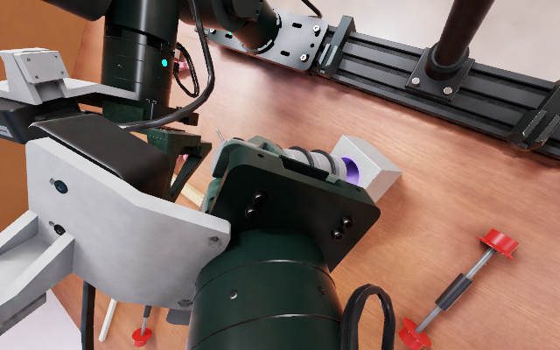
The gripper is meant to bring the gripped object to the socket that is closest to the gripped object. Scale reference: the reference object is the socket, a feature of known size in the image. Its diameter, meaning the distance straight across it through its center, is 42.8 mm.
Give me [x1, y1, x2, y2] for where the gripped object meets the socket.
[290, 110, 390, 210]
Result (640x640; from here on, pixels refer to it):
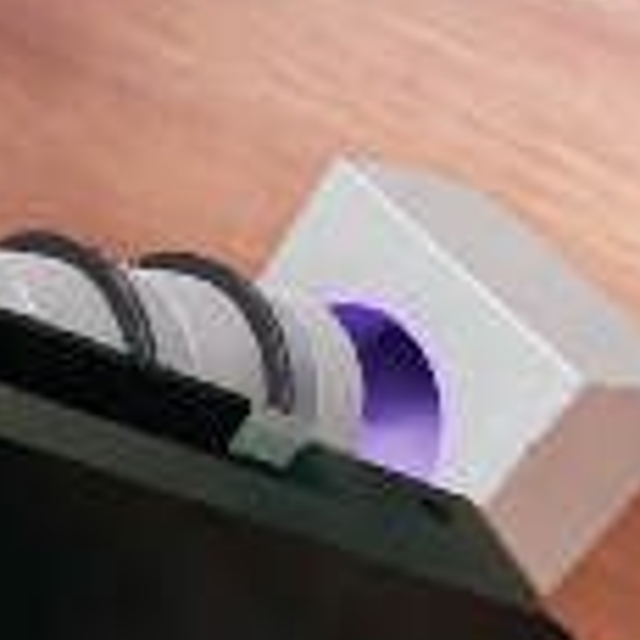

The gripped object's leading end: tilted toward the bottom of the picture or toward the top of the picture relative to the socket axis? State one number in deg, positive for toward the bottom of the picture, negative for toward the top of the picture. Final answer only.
-1

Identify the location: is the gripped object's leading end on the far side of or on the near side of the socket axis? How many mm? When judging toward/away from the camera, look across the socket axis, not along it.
far side, 1 mm

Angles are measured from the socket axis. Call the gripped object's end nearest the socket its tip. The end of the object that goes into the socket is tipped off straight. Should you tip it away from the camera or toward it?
toward

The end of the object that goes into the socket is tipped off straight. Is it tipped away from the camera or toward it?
away

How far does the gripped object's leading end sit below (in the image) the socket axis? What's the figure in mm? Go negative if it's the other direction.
-4

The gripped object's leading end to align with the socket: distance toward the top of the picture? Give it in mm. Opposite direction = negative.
-4
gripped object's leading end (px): (265, 397)
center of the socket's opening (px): (337, 425)
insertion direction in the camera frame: [0.80, 0.04, 0.60]
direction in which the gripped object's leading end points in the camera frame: [0.71, 0.01, 0.70]
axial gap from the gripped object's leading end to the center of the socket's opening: 18 mm
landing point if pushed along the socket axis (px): (334, 402)
